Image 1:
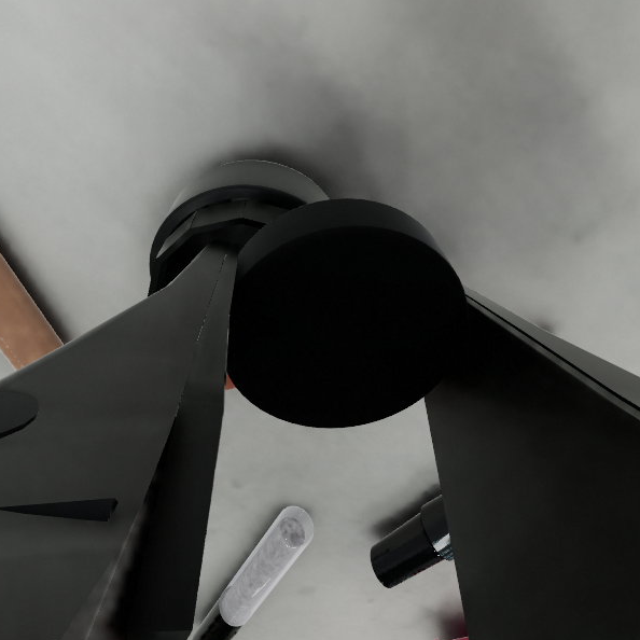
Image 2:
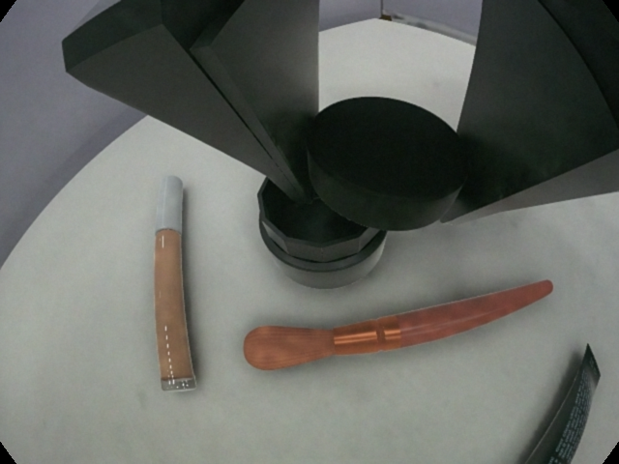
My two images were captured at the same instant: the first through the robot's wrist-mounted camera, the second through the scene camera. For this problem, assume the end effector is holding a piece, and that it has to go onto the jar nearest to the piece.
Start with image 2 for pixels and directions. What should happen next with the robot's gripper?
Swing the piece's tail end 4 degrees left, pivoting on its leading end. Shift the piece 19.8 mm left and 6.1 mm toward the camera. Then guide it straight on.
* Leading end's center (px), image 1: [339, 299]
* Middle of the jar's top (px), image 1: [244, 303]
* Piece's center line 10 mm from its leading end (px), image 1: [346, 330]
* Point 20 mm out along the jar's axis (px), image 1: [232, 368]
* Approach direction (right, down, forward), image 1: [-0.07, -0.45, 0.89]
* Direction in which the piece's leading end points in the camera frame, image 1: [-0.14, -0.44, 0.89]
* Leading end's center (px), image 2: [384, 168]
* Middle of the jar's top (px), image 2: [320, 189]
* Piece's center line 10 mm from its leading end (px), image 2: [389, 143]
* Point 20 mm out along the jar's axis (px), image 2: [314, 139]
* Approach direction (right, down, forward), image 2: [0.12, 0.52, 0.84]
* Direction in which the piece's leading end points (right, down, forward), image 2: [0.05, 0.53, 0.84]
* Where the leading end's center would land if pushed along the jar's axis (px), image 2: [382, 177]
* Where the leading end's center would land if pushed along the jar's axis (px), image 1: [338, 288]
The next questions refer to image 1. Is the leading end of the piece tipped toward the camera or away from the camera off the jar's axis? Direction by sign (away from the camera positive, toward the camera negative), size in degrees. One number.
+1
